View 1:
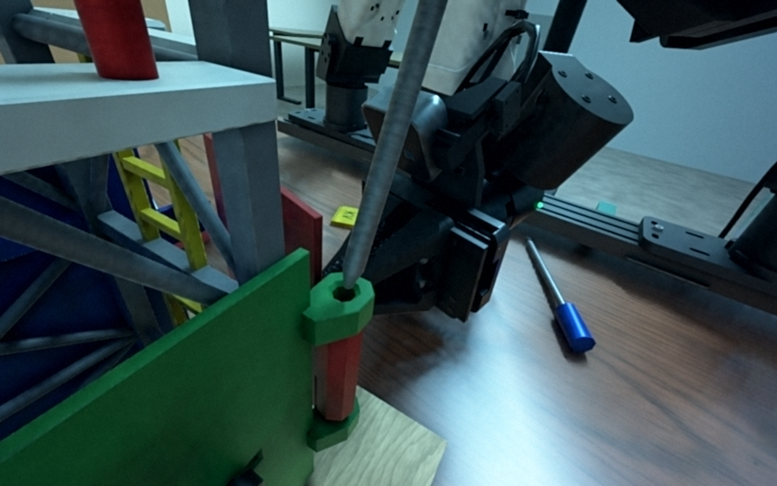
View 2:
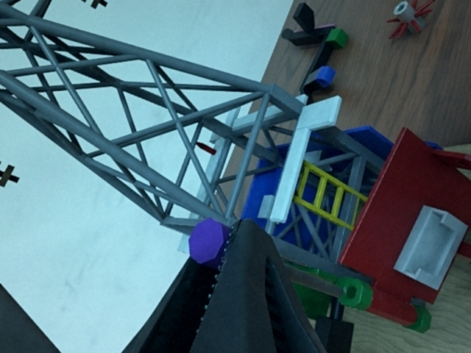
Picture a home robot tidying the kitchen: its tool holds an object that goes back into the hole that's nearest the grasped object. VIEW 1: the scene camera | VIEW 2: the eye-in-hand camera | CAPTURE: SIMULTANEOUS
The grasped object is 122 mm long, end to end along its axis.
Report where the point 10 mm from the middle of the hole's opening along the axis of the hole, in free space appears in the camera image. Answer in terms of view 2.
[338, 287]
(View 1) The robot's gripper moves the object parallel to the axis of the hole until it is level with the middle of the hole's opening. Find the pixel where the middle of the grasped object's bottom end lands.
[346, 298]
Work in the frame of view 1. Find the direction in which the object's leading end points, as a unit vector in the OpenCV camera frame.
[-0.30, 0.91, 0.30]
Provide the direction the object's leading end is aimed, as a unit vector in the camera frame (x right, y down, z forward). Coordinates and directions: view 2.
[0.58, 0.37, 0.72]
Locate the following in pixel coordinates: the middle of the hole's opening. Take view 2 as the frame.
[349, 291]
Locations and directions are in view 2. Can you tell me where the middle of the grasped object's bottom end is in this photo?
[341, 293]
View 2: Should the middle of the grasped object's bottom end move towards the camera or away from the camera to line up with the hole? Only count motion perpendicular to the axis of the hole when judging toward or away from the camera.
towards
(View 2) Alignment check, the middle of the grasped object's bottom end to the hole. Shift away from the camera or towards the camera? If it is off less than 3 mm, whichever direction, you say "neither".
neither
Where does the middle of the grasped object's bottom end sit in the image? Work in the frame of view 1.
[347, 287]
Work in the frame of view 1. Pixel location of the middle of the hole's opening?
[344, 290]
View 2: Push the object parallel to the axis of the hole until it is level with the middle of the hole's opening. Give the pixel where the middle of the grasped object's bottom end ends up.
[346, 295]
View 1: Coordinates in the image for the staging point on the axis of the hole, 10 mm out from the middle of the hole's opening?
[345, 263]
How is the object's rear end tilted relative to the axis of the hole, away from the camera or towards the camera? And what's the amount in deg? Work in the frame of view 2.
19° towards
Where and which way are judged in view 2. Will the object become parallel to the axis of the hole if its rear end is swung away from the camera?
yes
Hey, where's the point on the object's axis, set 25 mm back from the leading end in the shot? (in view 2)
[323, 286]
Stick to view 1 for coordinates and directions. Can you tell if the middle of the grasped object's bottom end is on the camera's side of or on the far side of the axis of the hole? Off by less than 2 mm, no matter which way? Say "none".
camera's side
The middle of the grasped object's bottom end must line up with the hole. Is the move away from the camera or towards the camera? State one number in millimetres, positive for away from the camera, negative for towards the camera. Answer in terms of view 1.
3.0
